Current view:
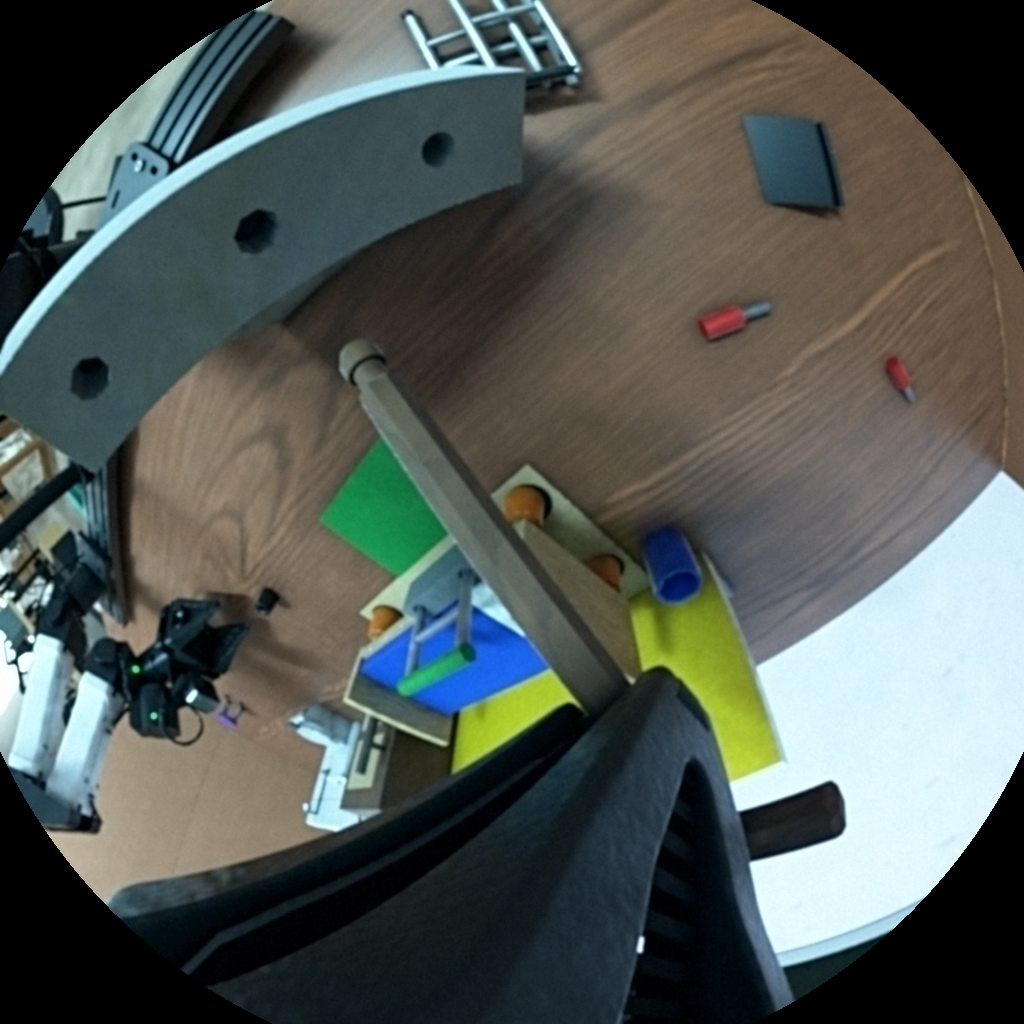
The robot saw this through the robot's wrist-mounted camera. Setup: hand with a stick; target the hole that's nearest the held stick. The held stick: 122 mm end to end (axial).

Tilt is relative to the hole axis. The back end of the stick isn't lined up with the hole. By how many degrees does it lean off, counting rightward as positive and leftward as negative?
-6°

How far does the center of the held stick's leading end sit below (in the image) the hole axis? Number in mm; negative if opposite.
6

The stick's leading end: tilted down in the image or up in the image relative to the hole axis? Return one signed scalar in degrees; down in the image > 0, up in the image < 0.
-6

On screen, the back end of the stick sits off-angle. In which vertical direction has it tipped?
Down

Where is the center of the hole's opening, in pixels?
(257, 232)

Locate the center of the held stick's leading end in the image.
(354, 350)

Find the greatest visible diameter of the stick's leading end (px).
38

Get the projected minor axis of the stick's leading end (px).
23

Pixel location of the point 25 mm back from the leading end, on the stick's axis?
(421, 448)

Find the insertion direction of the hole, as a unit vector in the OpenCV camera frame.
[-0.68, -0.70, 0.23]

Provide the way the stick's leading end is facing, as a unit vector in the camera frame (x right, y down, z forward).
[-0.60, -0.79, 0.14]

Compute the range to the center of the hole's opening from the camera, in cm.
13.1 cm

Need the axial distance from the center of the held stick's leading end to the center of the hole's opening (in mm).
66

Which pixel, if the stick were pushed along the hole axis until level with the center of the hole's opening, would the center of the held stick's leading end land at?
(258, 252)

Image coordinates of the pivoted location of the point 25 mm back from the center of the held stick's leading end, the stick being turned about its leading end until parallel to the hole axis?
(432, 430)

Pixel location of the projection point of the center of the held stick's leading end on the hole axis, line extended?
(355, 319)
